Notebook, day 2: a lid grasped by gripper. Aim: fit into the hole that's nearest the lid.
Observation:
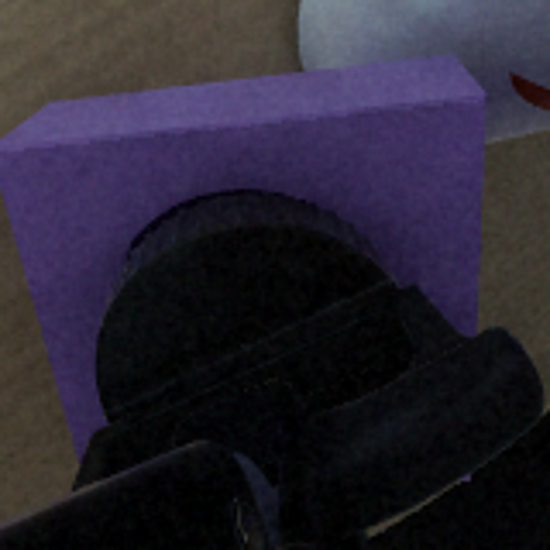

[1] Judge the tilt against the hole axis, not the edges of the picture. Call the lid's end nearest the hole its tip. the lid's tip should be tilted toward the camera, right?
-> yes

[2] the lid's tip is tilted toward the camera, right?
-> no

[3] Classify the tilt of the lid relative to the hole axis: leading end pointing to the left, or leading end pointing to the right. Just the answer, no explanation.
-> left

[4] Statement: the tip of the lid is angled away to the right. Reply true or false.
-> false

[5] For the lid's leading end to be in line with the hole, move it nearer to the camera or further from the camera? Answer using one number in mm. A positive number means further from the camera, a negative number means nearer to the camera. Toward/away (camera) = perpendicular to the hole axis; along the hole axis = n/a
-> 2.2

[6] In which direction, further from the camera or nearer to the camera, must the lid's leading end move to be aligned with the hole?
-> further

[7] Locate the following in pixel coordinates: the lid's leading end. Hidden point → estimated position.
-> [252, 331]

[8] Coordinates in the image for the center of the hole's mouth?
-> [248, 326]

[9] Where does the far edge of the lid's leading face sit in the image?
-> [233, 449]

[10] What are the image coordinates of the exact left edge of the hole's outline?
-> [107, 302]

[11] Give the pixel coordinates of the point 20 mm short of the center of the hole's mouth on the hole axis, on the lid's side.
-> [239, 373]

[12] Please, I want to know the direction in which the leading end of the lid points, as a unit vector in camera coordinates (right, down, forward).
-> [0.05, -0.43, 0.90]

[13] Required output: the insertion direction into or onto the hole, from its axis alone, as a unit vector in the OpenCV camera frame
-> [0.16, -0.48, 0.86]

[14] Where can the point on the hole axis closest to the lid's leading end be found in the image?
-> [245, 338]

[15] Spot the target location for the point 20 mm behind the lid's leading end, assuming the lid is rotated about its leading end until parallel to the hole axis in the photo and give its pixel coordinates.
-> [244, 381]

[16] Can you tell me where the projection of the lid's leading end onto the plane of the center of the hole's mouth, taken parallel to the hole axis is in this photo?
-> [254, 319]

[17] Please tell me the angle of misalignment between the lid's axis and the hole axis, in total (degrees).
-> 7.6°
